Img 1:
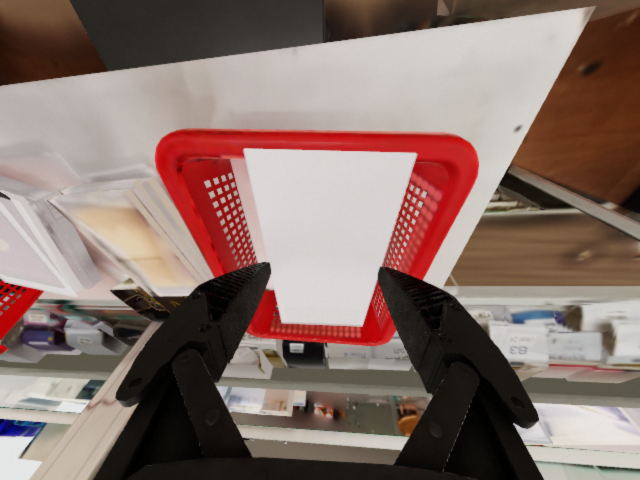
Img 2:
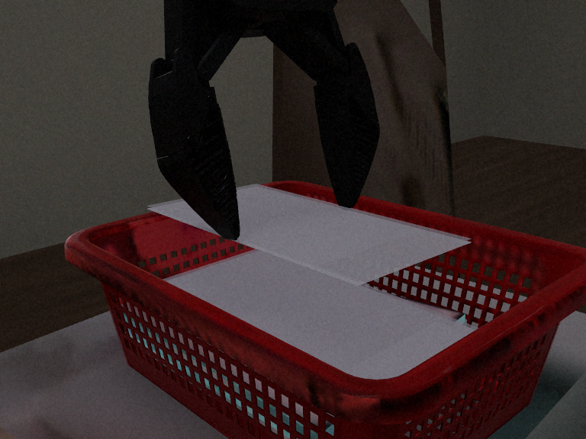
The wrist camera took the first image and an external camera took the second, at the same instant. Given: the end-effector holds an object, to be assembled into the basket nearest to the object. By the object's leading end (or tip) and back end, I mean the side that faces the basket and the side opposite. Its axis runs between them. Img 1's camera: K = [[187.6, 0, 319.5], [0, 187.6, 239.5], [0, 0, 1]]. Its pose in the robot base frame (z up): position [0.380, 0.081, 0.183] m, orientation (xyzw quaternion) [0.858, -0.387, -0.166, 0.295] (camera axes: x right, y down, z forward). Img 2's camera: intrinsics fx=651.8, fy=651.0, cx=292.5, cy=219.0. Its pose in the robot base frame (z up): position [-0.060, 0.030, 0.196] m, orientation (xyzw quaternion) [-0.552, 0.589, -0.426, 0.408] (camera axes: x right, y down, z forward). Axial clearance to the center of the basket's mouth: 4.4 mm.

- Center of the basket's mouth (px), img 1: (312, 284)
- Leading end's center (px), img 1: (324, 268)
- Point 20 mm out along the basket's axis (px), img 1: (310, 303)
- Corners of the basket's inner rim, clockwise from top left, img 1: (162, 155), (463, 161), (378, 341), (252, 333)
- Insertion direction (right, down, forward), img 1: [0.06, -0.63, 0.77]
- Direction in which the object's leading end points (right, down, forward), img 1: [0.03, -0.62, 0.78]
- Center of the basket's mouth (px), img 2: (315, 247)
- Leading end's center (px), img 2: (294, 224)
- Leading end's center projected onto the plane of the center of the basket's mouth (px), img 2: (294, 231)
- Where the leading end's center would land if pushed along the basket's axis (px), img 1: (324, 264)
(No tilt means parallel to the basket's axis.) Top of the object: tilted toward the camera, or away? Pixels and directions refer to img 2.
Away
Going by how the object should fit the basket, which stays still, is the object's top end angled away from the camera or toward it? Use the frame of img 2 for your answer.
The top end is angled 2 degrees away from the camera.
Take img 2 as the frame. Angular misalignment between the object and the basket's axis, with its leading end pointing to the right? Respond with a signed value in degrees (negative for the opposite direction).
0
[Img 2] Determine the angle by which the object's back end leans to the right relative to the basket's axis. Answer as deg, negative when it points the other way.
0
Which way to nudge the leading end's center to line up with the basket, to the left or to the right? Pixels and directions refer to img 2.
Right
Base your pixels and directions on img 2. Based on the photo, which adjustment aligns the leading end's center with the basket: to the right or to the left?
Right
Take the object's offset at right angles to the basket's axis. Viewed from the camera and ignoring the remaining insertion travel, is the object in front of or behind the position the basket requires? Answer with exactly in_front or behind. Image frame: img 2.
behind
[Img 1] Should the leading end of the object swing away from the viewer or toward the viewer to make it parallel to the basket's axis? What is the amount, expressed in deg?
1 degree toward
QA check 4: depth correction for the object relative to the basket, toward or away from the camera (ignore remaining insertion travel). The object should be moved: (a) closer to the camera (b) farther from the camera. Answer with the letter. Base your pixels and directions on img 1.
b
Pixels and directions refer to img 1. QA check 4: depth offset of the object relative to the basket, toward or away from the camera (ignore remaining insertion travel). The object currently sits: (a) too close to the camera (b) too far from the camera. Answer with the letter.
a
